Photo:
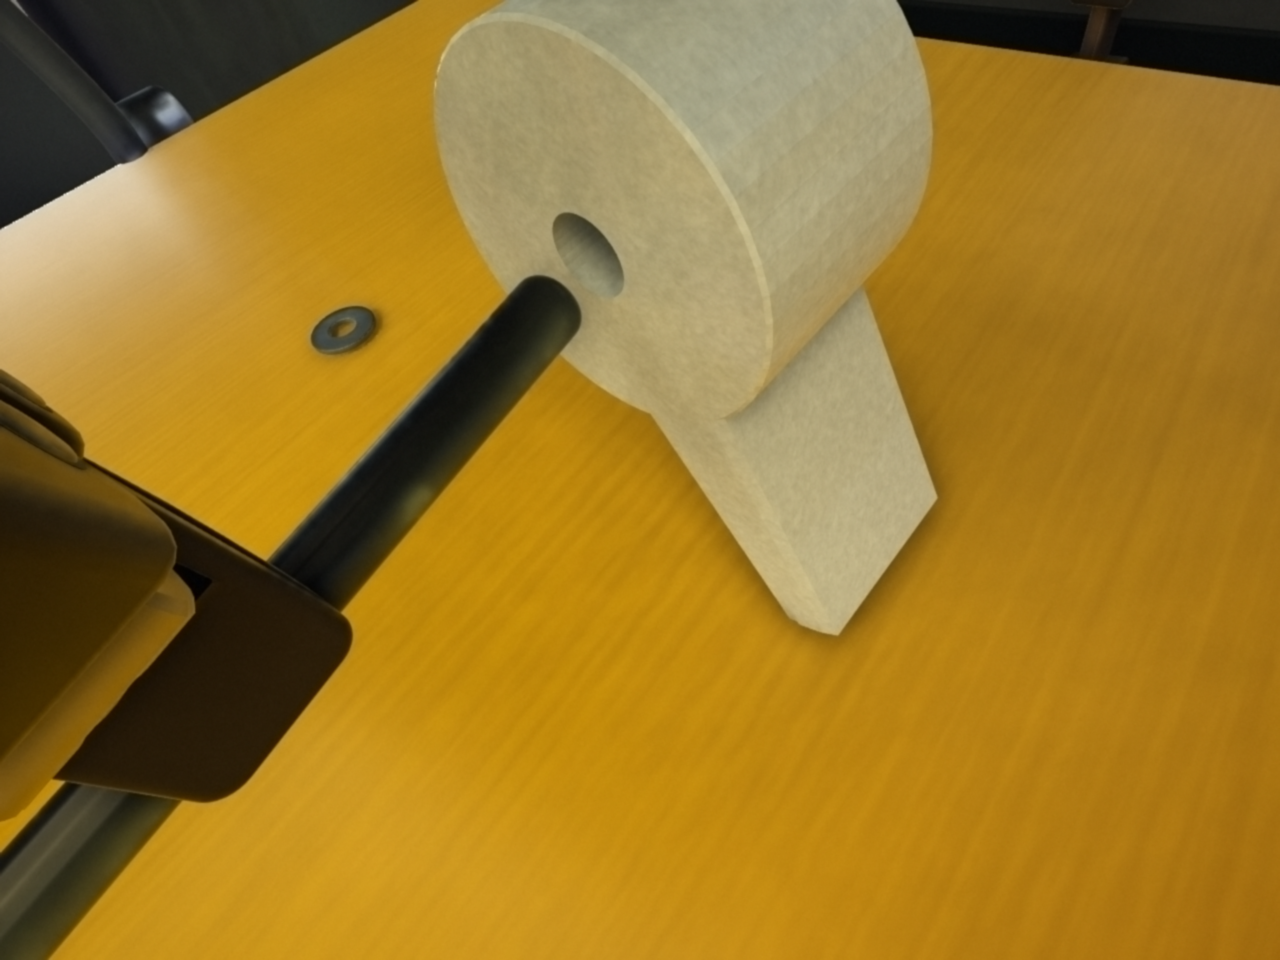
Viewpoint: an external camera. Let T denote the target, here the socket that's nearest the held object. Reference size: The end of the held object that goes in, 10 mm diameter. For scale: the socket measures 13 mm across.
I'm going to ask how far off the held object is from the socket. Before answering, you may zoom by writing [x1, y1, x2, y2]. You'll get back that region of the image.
[390, 140, 710, 460]
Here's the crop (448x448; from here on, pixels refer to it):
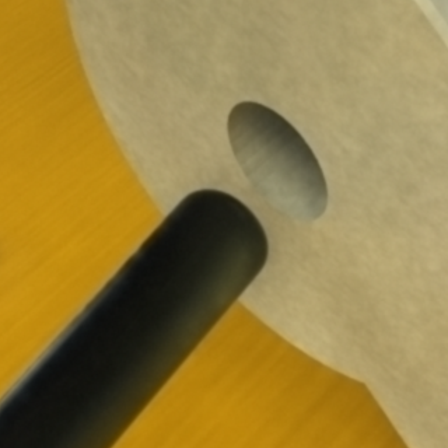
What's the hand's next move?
Swing the held object's back end 8° toward the top of the picture, pivoting on its leading end. Shift the held object 2 mm toward the top of the picture and 2 mm toward the viewer. Then push it straight in.
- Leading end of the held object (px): [239, 216]
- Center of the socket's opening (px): [276, 163]
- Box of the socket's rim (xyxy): [227, 101, 327, 221]
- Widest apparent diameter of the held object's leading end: 97 px
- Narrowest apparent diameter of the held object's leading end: 42 px
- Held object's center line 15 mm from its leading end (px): [142, 326]
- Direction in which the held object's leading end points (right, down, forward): [0.56, -0.76, 0.33]
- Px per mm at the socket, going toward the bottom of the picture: 10.8
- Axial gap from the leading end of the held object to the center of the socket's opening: 5 mm
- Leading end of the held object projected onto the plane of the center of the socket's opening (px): [277, 184]
